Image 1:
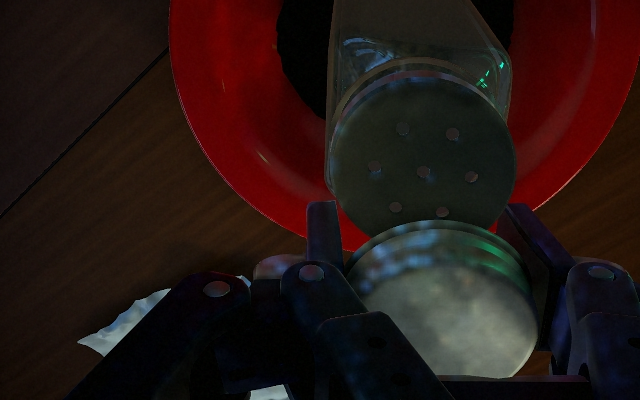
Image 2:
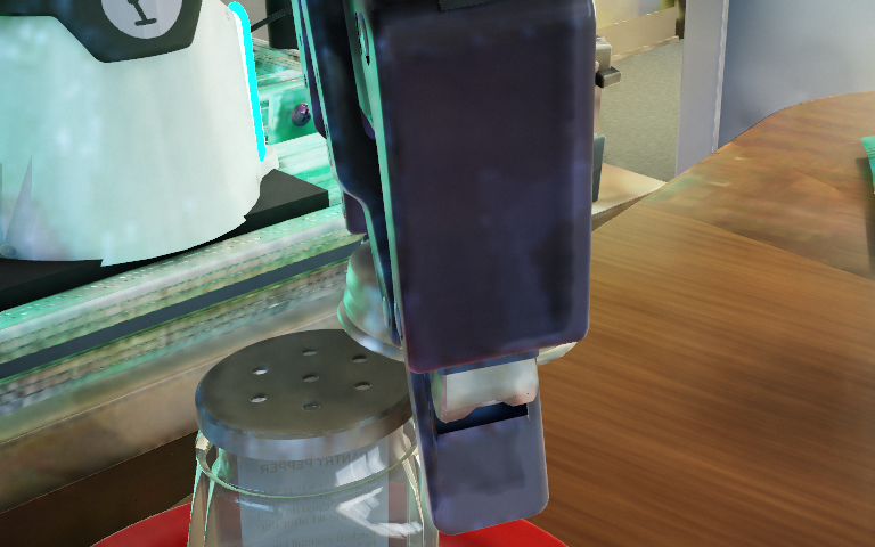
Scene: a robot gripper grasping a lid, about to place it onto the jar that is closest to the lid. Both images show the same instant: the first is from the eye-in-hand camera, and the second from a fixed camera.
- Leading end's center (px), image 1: (433, 298)
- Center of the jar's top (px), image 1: (422, 173)
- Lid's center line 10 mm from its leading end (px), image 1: (440, 331)
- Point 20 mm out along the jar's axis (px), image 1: (435, 218)
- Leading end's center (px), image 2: (459, 321)
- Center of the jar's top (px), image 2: (311, 376)
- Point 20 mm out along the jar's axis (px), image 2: (303, 278)
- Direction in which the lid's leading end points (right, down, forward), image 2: [-0.11, 0.93, 0.35]
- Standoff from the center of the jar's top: 5.7 mm
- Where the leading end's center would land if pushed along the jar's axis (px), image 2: (460, 348)
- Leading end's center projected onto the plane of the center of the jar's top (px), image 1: (430, 284)

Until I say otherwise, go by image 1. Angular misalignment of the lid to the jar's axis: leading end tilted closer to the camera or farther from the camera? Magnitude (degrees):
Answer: Closer, 9°

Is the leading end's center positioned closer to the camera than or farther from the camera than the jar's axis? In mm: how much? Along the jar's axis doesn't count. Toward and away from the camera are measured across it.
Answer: Farther, 29.3 mm

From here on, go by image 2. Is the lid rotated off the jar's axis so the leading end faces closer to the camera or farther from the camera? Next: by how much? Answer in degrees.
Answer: Closer, 3°

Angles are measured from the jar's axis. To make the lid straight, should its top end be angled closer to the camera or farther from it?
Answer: It should be angled closer to the camera.
